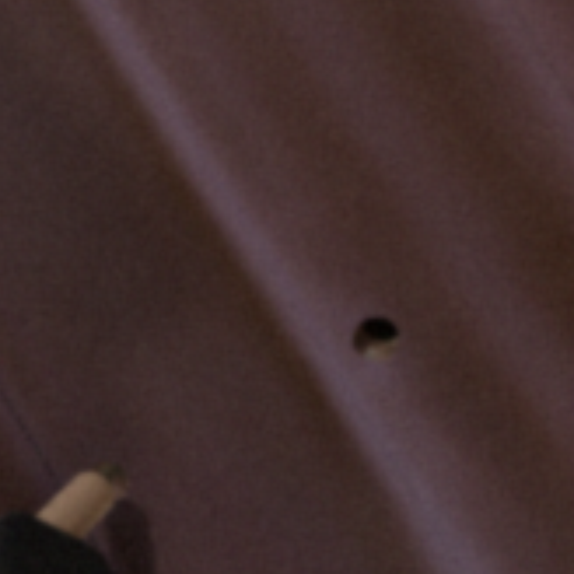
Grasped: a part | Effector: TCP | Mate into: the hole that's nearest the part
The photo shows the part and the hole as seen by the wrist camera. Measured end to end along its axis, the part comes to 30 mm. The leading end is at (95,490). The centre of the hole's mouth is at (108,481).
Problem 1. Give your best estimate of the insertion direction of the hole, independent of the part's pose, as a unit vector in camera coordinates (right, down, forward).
[0.33, -0.14, 0.93]
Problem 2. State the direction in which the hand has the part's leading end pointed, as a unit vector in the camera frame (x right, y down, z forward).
[0.44, -0.23, 0.87]
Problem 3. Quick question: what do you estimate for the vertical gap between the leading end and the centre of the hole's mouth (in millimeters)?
8 mm
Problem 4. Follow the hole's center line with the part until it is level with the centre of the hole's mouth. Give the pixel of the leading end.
(113,470)
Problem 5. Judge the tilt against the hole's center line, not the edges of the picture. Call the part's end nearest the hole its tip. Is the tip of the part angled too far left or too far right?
Too far right
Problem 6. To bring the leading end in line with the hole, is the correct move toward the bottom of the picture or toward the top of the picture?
Down
